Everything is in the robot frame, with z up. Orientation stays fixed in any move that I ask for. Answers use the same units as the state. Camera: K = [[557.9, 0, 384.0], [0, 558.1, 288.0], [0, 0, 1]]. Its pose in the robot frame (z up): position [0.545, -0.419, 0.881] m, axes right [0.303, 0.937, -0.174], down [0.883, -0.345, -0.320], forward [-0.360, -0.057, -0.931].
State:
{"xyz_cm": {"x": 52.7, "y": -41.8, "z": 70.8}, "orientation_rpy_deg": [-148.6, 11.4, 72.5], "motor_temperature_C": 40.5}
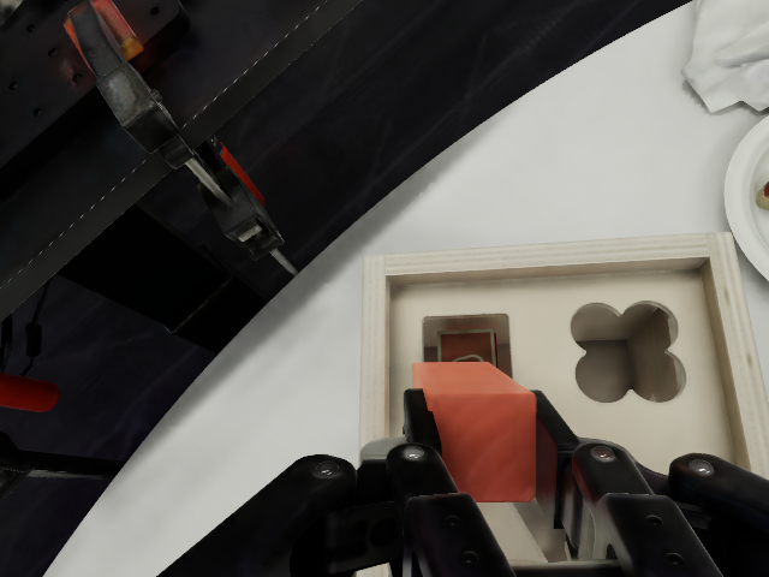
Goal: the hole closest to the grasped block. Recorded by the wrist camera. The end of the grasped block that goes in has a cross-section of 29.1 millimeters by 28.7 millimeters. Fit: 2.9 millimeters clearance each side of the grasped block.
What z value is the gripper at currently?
70.8 cm
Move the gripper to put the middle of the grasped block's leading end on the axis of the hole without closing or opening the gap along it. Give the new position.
{"x": 51.2, "y": -40.7, "z": 70.8}
